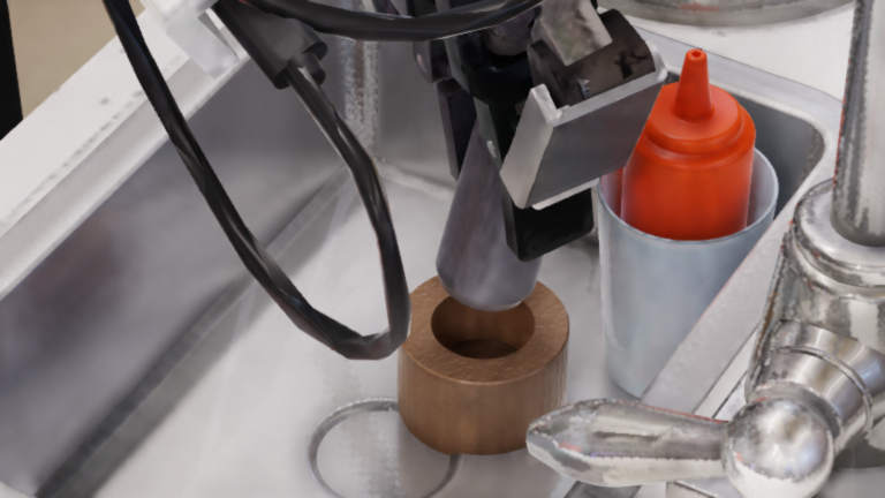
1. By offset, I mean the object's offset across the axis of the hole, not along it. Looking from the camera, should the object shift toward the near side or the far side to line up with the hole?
Near side
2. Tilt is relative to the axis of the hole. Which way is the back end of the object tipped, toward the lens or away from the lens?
Away from the lens
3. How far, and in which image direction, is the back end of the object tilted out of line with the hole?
13° to the right
